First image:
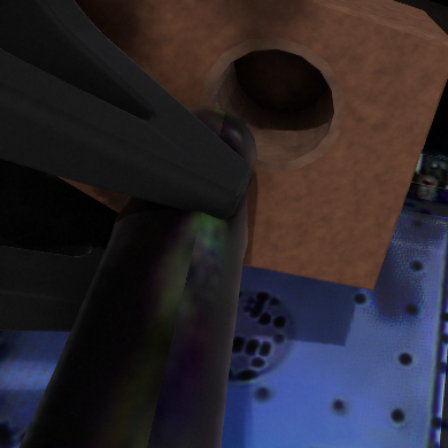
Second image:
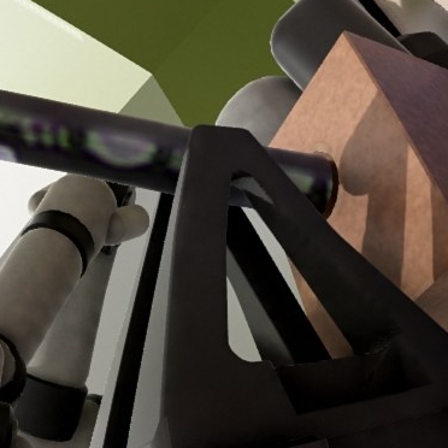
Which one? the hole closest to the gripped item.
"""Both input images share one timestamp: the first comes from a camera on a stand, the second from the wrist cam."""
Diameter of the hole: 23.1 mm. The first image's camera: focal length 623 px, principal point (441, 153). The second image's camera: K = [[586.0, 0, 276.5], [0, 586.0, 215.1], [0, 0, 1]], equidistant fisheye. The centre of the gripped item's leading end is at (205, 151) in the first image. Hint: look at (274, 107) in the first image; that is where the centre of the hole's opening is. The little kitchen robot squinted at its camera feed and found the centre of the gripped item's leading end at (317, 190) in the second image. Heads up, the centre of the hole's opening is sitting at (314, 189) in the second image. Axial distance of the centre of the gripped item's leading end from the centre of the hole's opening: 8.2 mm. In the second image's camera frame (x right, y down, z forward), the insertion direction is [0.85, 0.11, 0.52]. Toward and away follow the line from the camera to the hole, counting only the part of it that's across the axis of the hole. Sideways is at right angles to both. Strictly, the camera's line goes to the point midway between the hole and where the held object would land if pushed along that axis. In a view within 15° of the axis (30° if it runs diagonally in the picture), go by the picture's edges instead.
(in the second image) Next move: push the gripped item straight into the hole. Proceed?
No. Swing the gripped item's rear end 2 degrees down in the image and 3 degrees toward the camera, pivoting on its leading end. Shift the gripped item 13.5 mm away from the camera. Then push it straight in.
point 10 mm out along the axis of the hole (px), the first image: (270, 123)
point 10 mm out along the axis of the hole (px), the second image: (285, 184)
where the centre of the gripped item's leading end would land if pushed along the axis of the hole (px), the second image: (341, 194)
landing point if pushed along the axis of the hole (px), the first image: (212, 136)
